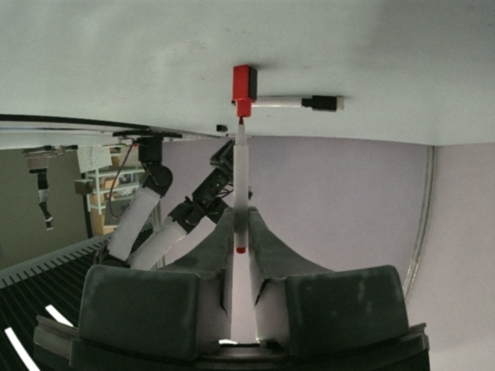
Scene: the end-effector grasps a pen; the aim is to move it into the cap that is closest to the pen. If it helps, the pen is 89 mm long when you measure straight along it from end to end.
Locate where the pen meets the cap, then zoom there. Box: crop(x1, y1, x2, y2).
crop(210, 90, 310, 190)
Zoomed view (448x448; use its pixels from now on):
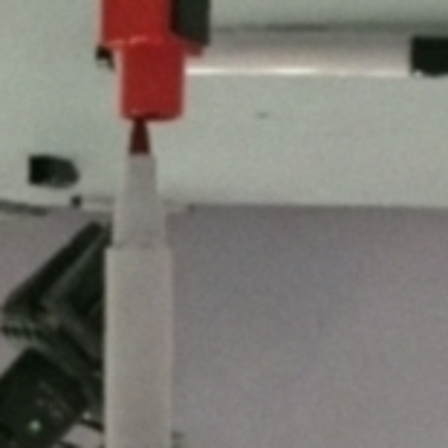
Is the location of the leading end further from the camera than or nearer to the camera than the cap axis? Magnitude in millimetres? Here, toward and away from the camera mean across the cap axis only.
Can't tell exactly from this view: probably between 7.0 mm nearer and 5.0 mm further. I'd look again from closer, or from another side.
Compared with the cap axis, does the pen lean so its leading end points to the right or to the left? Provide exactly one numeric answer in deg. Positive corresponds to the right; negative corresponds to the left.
-1
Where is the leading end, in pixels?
[139, 119]
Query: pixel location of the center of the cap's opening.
[151, 117]
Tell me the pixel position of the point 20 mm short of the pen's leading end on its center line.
[138, 260]
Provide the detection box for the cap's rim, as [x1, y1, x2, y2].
[125, 113, 177, 121]
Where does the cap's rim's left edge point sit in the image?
[125, 116]
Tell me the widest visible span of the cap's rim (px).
52 px
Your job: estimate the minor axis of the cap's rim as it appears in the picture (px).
8 px
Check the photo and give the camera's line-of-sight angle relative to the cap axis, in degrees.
81°
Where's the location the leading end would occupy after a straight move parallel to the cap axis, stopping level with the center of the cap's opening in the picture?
[139, 114]
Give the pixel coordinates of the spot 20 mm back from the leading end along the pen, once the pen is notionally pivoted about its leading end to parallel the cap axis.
[136, 260]
